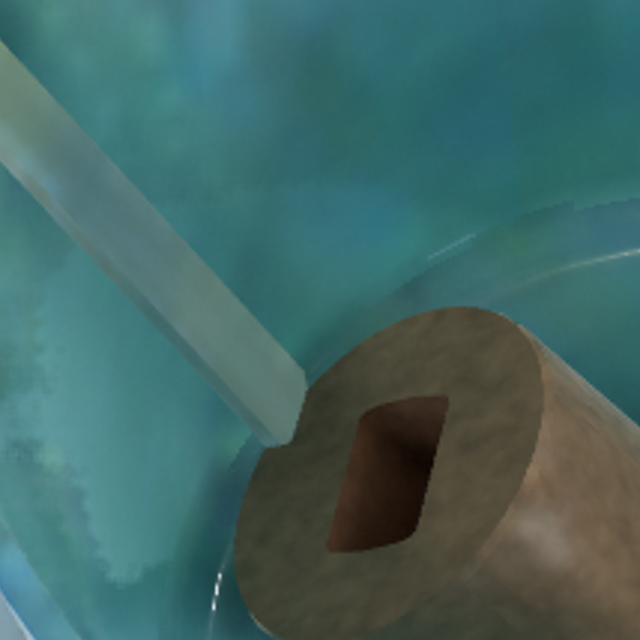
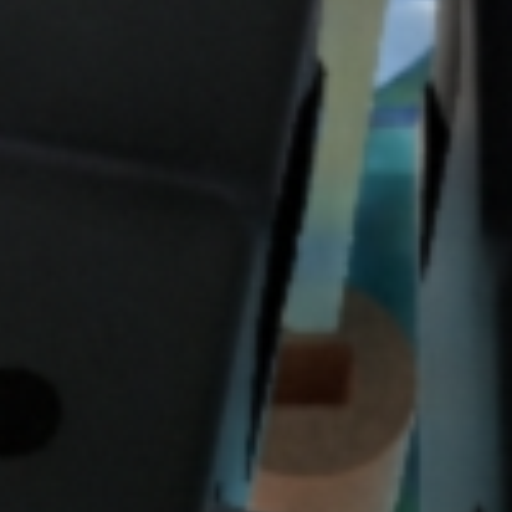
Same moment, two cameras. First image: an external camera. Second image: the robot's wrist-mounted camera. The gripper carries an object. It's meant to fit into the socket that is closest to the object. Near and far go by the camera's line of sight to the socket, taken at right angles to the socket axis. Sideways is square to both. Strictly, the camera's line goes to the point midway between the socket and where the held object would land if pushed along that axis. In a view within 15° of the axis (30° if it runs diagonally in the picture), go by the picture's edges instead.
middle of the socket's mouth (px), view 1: (387,473)
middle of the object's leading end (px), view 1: (290,414)
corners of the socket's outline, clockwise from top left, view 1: (362,409), (453,387), (414,539), (322,560)
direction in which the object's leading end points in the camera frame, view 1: [0.44, 0.52, 0.73]
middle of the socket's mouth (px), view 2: (304,375)
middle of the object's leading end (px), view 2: (311,325)
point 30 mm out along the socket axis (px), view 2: (325,208)
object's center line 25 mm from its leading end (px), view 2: (325,224)
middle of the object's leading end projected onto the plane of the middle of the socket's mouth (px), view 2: (307,356)
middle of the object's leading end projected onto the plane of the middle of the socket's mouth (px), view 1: (362,474)
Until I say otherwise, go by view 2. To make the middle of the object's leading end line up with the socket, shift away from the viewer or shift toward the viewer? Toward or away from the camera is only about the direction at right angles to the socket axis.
toward
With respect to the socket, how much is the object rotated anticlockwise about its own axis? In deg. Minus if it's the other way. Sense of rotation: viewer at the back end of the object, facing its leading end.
-3
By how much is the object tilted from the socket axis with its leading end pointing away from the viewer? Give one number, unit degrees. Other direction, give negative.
9
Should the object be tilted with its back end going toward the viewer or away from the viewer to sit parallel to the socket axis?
away
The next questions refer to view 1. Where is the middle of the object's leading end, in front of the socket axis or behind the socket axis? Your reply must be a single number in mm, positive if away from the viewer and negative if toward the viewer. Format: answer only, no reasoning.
2
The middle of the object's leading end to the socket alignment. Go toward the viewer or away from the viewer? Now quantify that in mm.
2 mm toward
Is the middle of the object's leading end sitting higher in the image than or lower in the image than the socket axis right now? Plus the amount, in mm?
1 mm lower
